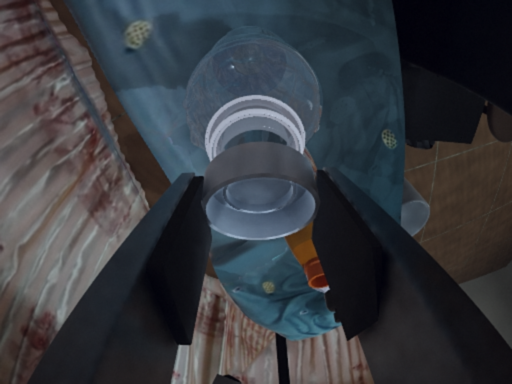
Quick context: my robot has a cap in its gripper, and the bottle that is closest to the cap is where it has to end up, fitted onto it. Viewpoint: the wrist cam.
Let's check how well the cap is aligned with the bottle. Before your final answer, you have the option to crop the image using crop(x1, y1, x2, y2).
crop(190, 80, 340, 230)
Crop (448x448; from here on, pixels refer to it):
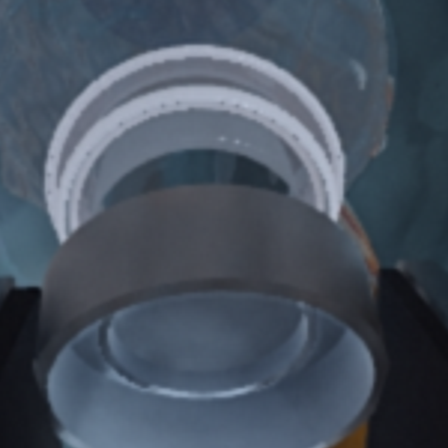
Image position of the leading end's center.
(206,300)
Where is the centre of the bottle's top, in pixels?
(199,250)
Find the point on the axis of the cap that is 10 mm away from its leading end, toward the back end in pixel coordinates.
(210,379)
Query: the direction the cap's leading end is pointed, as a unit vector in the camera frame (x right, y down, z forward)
[-0.04, -0.79, 0.61]
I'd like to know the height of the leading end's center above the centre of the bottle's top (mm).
10
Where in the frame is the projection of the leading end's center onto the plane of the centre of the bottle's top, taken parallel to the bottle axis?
(202,249)
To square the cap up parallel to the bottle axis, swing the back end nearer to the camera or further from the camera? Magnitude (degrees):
14.0 degrees nearer
